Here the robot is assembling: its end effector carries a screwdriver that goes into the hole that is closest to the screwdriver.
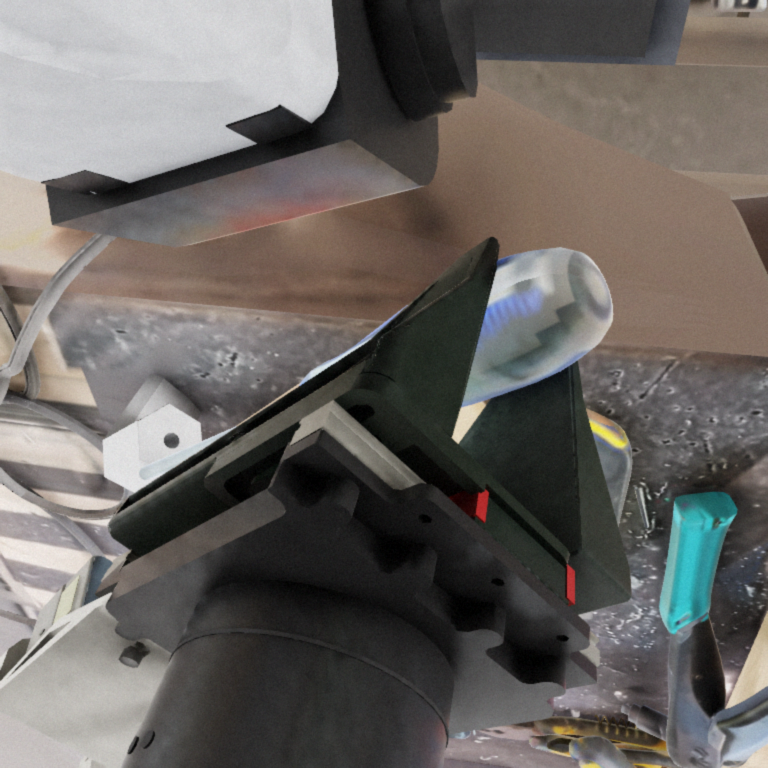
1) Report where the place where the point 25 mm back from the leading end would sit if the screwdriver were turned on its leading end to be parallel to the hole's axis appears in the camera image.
(167, 463)
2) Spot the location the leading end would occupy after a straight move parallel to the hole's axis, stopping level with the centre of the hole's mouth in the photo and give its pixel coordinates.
(139, 476)
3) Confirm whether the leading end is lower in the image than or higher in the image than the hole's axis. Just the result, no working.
lower
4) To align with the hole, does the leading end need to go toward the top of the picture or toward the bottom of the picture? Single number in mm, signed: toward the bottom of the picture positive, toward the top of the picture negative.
-9.7
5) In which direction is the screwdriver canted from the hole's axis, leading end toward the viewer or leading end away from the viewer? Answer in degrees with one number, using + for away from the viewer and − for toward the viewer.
0
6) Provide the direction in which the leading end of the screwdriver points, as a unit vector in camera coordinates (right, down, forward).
[-0.68, 0.28, 0.67]
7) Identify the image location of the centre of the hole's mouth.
(171, 440)
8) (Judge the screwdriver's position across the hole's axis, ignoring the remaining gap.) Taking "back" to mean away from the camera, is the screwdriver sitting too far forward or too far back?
too far forward
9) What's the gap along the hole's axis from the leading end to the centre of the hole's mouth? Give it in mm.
6.2 mm
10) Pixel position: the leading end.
(144, 474)
